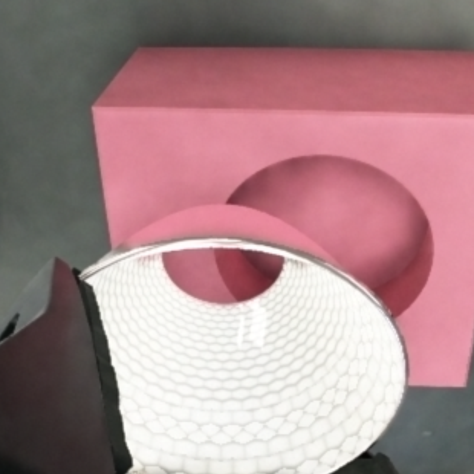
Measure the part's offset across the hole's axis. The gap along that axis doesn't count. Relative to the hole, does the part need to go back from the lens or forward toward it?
Back from the lens, 1.8 mm.

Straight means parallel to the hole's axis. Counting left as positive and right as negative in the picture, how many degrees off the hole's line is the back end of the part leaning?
-9°

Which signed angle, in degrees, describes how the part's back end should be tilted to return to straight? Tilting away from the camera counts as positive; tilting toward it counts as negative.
-3°

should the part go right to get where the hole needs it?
yes

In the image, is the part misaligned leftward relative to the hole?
Yes
